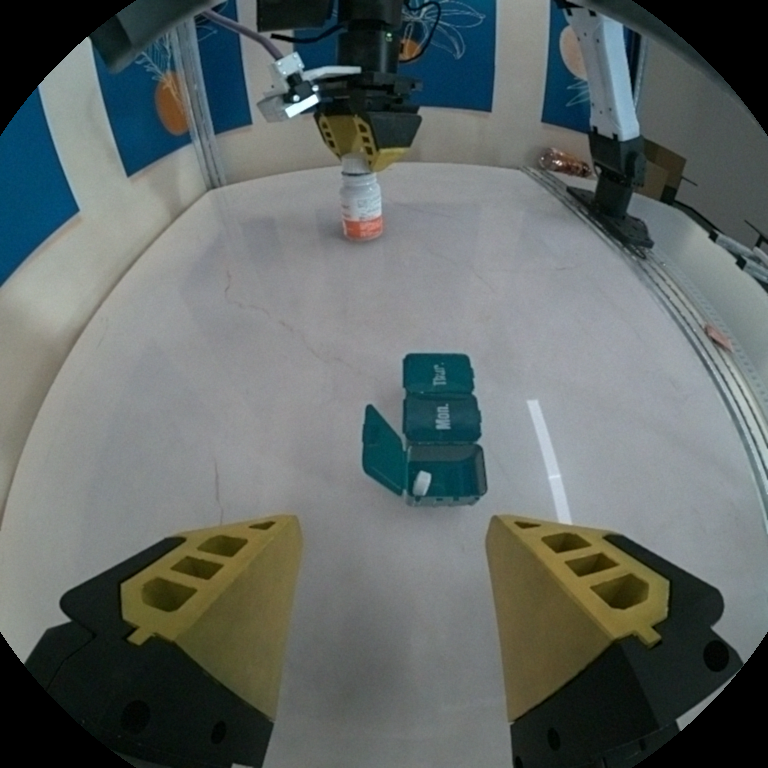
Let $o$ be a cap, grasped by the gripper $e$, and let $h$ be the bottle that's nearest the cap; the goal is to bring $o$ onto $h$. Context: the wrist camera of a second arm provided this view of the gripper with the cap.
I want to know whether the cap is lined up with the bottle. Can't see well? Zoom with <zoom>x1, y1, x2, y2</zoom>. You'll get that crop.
<zoom>310, 120, 410, 220</zoom>
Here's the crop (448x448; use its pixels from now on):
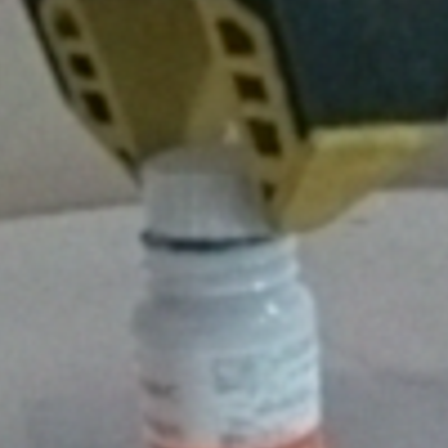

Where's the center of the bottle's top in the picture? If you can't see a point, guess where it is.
(215, 228)

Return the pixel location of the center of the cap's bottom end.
(237, 217)

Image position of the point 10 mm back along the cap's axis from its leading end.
(235, 177)

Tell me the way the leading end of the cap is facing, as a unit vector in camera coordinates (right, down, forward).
[0.01, 0.60, 0.80]

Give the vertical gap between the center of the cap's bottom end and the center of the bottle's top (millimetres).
3.3 mm

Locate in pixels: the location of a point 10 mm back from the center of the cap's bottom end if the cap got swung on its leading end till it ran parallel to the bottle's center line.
(234, 177)

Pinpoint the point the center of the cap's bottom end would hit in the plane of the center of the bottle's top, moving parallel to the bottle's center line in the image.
(238, 230)

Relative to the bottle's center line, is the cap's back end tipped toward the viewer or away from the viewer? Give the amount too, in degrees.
0 degrees

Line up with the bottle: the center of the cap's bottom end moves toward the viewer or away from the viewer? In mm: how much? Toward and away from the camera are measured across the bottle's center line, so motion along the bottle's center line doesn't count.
Unclear from this view: probably between 9.0 mm toward and 10.0 mm away. A closer look or another angle would help.
